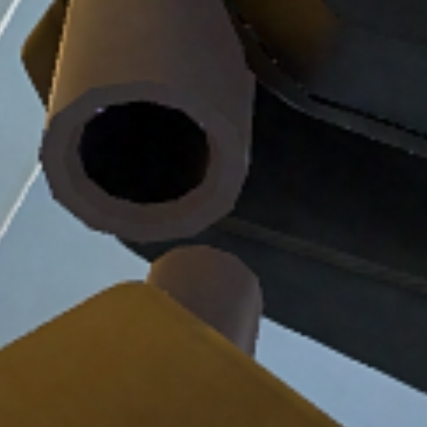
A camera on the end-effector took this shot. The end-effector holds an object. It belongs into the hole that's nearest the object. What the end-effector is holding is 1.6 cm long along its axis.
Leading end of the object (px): [203, 294]
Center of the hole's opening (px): [143, 163]

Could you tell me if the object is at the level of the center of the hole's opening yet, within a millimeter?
No
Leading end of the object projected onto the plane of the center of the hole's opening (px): [215, 169]
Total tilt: 8°
